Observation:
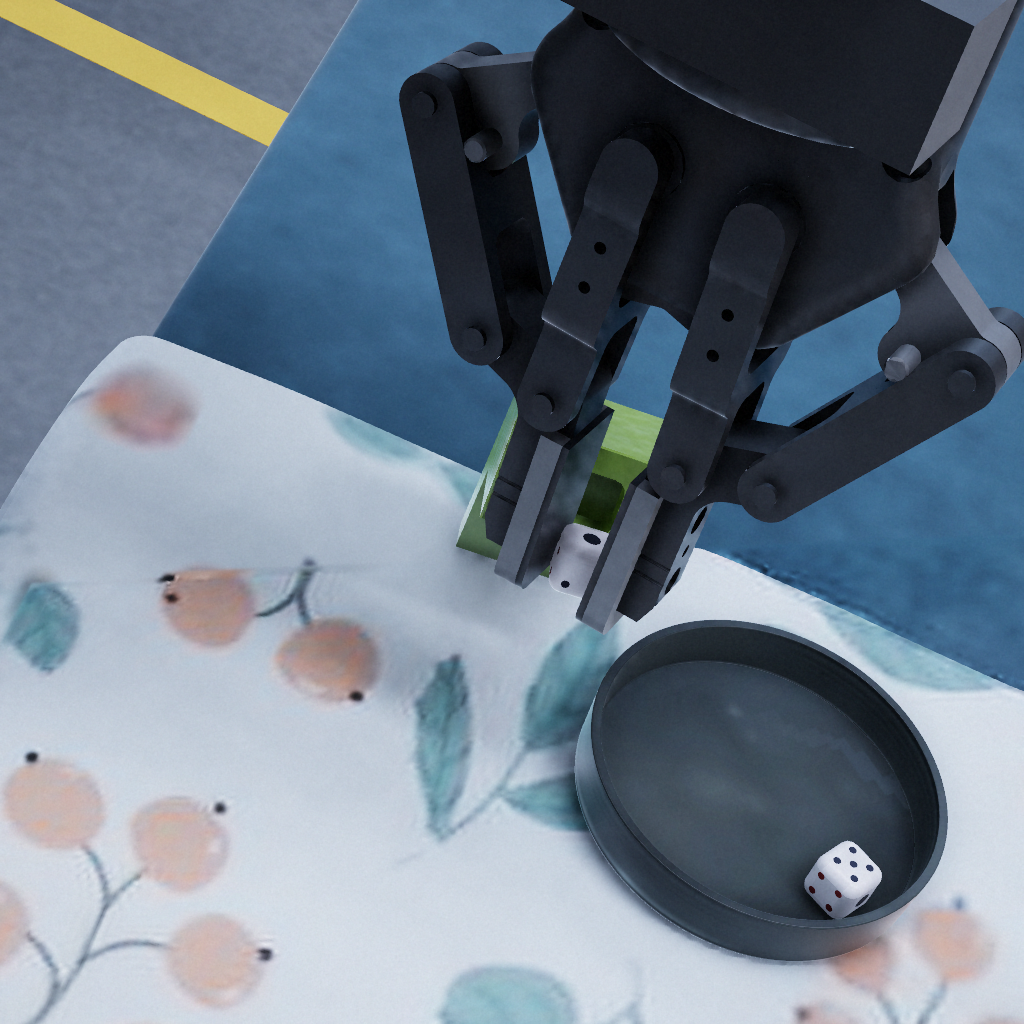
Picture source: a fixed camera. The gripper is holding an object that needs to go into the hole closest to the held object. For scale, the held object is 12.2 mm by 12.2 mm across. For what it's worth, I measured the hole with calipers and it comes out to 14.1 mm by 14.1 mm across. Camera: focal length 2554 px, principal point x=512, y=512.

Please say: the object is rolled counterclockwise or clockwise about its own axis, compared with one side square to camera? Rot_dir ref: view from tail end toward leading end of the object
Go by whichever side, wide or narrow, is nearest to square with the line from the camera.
Clockwise
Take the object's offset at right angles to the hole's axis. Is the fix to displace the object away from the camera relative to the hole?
No
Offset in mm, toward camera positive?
-2 mm
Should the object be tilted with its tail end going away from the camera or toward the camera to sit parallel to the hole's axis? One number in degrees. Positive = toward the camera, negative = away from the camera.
6
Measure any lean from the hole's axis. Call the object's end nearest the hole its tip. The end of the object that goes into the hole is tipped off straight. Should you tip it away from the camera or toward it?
away
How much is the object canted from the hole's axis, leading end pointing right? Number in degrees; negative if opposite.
-1
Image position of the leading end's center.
x=583, y=546
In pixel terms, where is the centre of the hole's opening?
x=587, y=501
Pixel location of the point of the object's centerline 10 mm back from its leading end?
x=581, y=572
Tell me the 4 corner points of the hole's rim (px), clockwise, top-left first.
x=567, y=464, x=628, y=484, x=606, y=539, x=546, y=519
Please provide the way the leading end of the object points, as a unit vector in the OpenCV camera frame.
[0.06, -0.52, 0.85]
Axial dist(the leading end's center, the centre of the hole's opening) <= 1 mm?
No
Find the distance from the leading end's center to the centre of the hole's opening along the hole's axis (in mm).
17 mm
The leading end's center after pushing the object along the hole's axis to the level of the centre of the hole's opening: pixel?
x=586, y=512
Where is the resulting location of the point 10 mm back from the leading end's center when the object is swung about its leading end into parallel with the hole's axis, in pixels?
x=581, y=567
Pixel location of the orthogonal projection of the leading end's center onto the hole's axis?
x=584, y=536
